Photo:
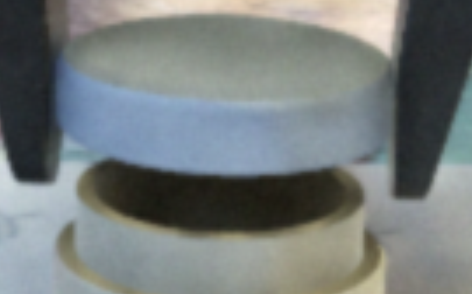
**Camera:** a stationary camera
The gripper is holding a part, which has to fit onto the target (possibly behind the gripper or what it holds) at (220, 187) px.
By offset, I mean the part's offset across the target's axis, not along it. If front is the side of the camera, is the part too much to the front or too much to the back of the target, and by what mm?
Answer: Too much to the back, 2.9 mm.
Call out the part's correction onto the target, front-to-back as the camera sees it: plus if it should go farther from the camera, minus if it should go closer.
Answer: -2.9 mm
